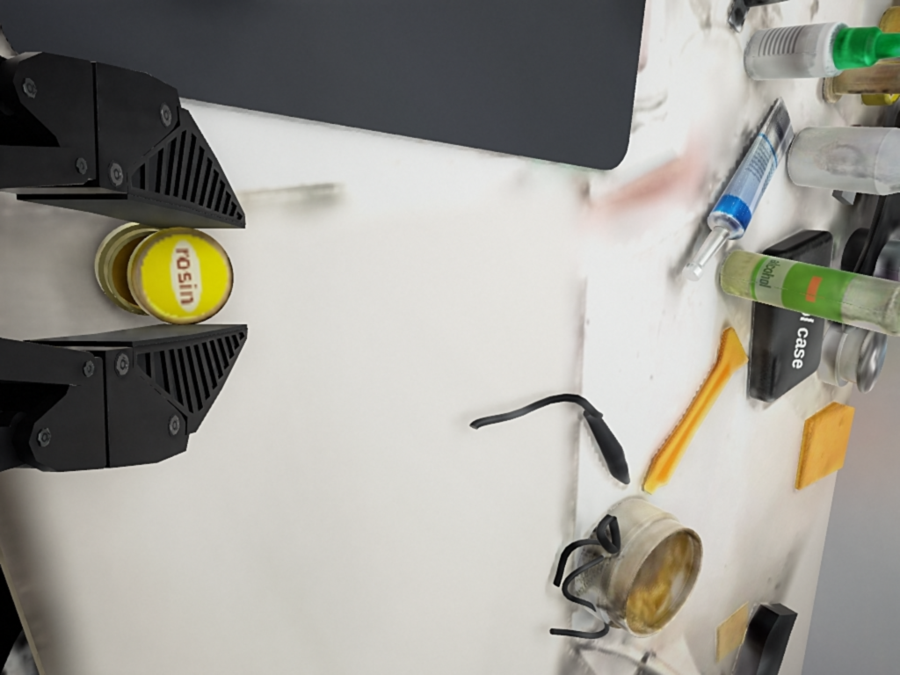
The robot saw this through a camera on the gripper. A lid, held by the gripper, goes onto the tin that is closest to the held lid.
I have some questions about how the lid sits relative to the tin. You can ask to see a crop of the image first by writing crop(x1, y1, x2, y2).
crop(50, 160, 300, 410)
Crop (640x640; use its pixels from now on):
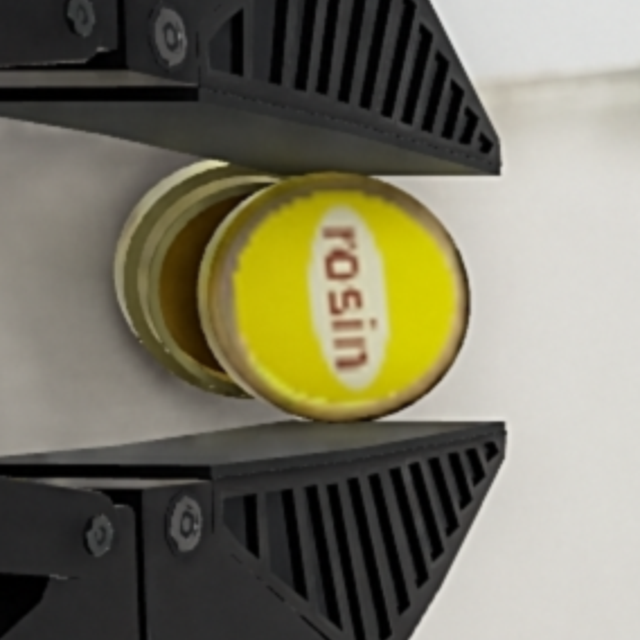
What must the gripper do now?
Tilt the lid's back end 11 degrees toward the bottom of the picture, pivoting on its leading end. Move the lid 6.2 mm left and 0.8 mm toward the top of the picture. Then guide it straight on.
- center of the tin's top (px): x=268, y=291
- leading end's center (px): x=331, y=299
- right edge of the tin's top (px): x=381, y=278
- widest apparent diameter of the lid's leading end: 260 px
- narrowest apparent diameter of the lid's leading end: 242 px
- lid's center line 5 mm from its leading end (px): x=341, y=298
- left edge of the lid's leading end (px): x=198, y=315
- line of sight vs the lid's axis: 12 degrees
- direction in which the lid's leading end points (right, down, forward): [-0.57, -0.06, 0.82]
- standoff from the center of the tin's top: 4.7 mm
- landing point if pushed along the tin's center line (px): x=321, y=292
